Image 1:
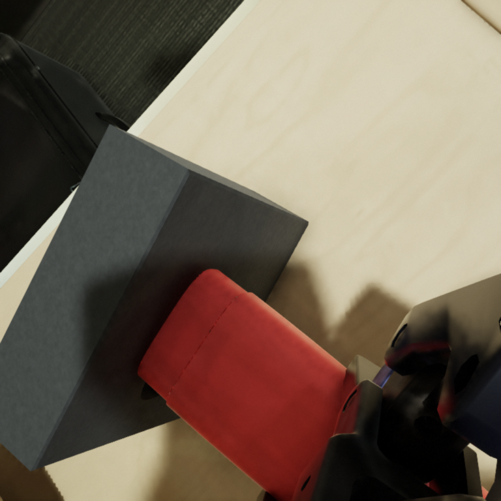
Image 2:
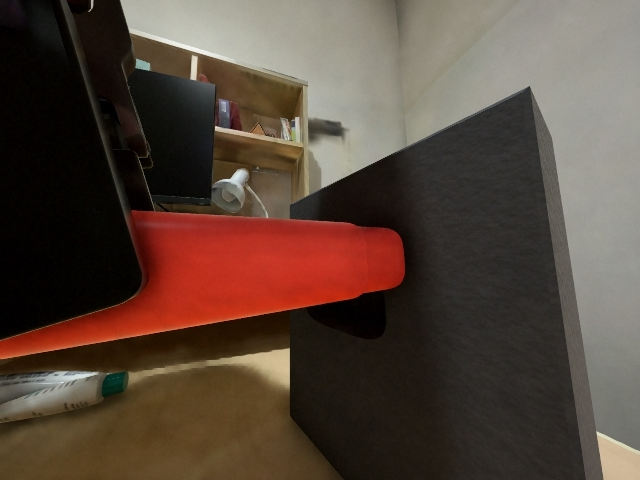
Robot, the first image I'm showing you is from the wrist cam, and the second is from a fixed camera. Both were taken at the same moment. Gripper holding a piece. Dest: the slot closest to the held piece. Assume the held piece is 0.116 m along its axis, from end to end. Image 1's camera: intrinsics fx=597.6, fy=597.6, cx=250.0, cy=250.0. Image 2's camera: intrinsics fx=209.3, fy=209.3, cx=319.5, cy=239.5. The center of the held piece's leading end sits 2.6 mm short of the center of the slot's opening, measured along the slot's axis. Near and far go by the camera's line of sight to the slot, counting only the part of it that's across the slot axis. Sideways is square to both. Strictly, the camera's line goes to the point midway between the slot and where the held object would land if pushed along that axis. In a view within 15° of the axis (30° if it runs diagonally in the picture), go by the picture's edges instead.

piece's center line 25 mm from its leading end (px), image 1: (238, 372)
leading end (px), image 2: (352, 259)
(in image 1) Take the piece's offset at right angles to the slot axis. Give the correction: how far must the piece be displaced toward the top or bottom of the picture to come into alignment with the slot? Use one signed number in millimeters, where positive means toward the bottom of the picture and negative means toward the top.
+6.0 mm
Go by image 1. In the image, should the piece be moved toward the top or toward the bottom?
Bottom
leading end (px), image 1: (177, 321)
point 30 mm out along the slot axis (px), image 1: (249, 396)
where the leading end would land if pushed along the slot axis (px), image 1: (171, 317)
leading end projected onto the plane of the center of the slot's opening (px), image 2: (358, 259)
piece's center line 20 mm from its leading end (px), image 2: (297, 262)
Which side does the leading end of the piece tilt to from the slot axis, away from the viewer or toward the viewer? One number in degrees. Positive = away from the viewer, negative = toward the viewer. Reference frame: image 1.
-3.7
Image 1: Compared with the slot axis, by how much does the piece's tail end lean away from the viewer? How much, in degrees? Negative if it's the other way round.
3.7
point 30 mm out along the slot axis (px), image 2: (258, 314)
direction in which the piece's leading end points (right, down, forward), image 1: [-0.76, -0.57, 0.33]
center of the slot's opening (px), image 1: (179, 345)
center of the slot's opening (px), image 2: (336, 301)
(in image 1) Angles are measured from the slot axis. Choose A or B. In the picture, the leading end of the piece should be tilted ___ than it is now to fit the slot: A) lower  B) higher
A
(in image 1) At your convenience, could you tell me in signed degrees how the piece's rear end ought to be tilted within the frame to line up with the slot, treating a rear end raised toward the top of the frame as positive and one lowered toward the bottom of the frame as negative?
+4.4°
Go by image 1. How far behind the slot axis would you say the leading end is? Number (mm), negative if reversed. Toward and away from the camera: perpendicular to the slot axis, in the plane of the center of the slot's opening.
-18.4
